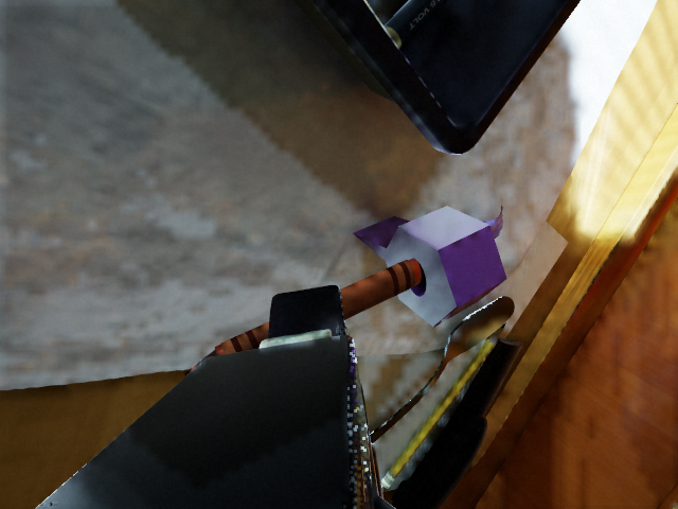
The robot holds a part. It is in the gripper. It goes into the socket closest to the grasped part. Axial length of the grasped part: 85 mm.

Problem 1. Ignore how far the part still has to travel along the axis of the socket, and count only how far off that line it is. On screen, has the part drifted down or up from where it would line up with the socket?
Up
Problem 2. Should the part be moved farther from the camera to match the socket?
Yes
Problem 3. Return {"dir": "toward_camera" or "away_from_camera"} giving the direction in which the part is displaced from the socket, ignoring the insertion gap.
{"dir": "toward_camera"}
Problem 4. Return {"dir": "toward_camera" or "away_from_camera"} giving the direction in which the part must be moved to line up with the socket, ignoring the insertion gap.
{"dir": "away_from_camera"}
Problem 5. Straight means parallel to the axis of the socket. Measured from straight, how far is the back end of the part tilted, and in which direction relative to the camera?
7°, away from the camera
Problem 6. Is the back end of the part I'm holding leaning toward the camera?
No.
